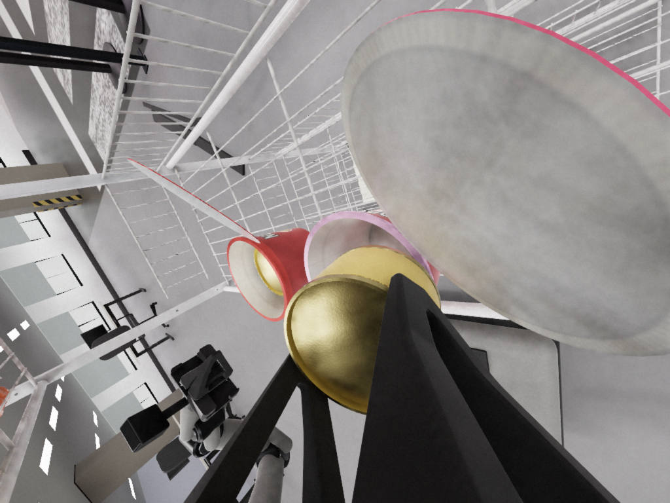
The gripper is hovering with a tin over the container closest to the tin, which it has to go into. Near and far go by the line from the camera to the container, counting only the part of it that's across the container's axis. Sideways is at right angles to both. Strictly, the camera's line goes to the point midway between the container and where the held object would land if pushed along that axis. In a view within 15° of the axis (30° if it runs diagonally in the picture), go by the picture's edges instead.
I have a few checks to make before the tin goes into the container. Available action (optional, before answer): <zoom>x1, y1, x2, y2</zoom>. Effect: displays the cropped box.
<zoom>230, 110, 600, 480</zoom>
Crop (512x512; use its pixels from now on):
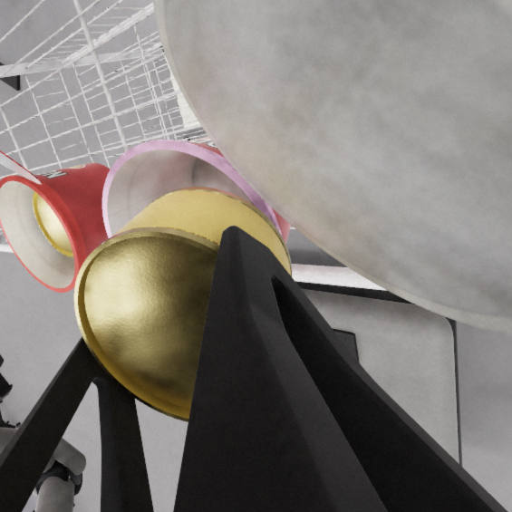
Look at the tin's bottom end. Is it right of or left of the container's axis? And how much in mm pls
Right, 13.9 mm
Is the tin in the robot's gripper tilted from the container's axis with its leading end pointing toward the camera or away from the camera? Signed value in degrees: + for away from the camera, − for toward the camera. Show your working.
Leading end at (203, 264)
30 mm back along its center line: (178, 312)
If it were straight, that would be at (158, 314)
The difference has a component of 13.4 px toward the camera
At about 1.85 px/mm, that's 13.4 / 1.85 = 7.2 mm
Its tail end leans asin(7.2 / 30) = 14° that way, so its leading end points away from the camera
=> 14
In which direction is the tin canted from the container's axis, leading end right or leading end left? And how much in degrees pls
Left, 7°
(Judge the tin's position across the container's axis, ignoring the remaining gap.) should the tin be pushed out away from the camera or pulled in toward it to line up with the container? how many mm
pushed out away from the camera, 15.4 mm
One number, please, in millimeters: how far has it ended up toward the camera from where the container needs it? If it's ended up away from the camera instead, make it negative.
+15.4 mm
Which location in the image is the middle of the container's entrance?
(177, 241)
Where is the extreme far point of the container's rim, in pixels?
(140, 282)
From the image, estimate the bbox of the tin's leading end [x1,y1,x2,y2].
[130, 186, 291, 332]
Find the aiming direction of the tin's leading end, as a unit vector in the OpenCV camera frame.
[0.40, -0.31, 0.86]
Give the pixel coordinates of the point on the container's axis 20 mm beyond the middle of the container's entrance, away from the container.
(151, 264)
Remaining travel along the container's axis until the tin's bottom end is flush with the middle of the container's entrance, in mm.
13.8 mm
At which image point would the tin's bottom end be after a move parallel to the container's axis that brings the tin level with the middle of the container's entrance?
(219, 246)
